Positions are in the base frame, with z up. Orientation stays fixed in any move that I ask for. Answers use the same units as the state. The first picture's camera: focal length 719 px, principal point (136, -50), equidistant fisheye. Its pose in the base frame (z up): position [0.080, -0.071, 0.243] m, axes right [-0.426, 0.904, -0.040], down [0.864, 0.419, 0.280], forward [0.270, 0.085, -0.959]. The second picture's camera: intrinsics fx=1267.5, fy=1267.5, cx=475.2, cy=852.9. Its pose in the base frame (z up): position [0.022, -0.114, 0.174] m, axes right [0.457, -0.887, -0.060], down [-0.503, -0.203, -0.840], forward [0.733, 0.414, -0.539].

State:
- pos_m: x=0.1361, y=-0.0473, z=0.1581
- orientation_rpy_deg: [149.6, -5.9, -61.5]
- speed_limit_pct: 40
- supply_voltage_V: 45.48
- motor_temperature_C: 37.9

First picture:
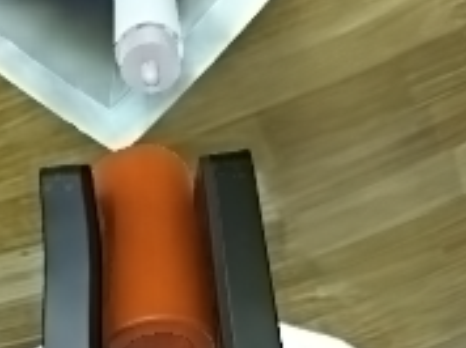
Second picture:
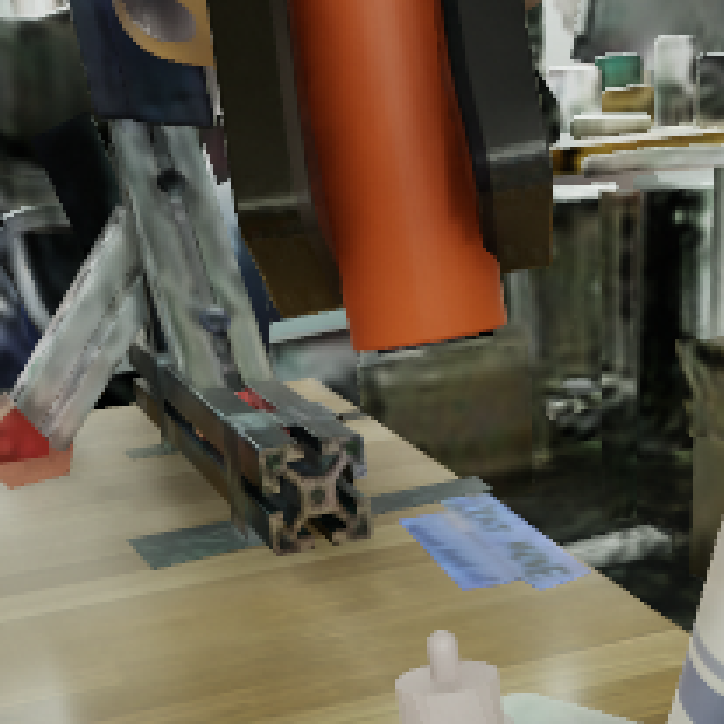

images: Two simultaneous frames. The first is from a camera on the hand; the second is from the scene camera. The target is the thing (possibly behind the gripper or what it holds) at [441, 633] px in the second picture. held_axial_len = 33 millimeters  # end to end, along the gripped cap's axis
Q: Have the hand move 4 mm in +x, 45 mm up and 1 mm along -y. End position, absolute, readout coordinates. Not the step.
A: x=0.1401, y=-0.0483, z=0.2031
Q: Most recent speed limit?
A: 40%
